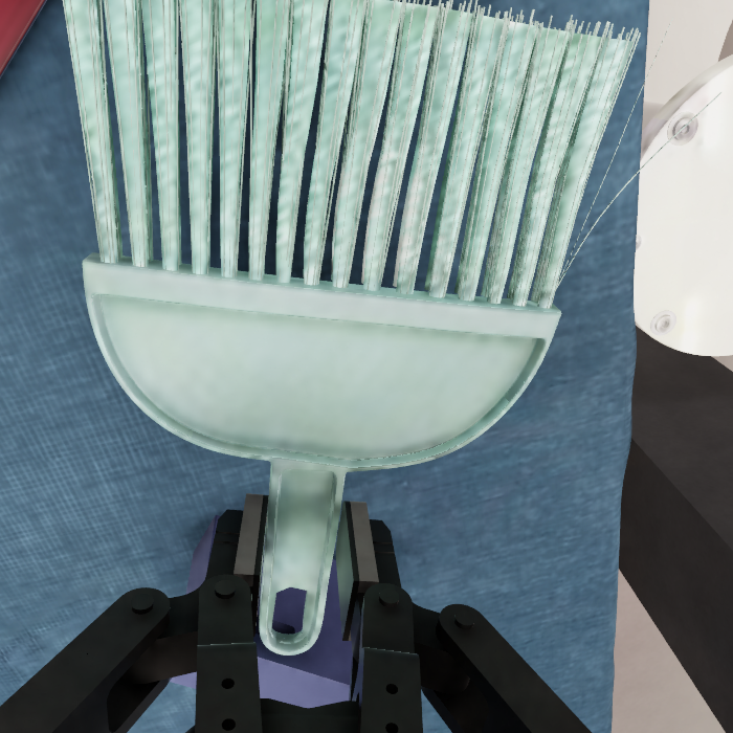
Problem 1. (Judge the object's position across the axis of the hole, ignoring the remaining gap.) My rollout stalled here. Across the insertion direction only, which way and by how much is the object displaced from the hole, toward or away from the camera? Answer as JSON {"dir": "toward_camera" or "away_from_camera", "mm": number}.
{"dir": "toward_camera", "mm": 5}
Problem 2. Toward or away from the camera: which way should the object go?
Away from the camera
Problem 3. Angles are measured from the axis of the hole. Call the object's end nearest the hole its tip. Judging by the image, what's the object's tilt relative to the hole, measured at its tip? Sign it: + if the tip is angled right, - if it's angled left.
21°
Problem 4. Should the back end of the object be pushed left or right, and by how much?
Right, 21°
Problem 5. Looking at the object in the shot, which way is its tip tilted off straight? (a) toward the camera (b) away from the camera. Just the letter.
b
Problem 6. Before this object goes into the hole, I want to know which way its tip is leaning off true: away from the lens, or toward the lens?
Away from the lens
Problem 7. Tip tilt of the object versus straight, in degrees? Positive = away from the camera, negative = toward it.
+9°
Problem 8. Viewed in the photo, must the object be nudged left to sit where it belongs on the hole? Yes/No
Yes
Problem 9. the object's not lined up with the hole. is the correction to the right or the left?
to the left
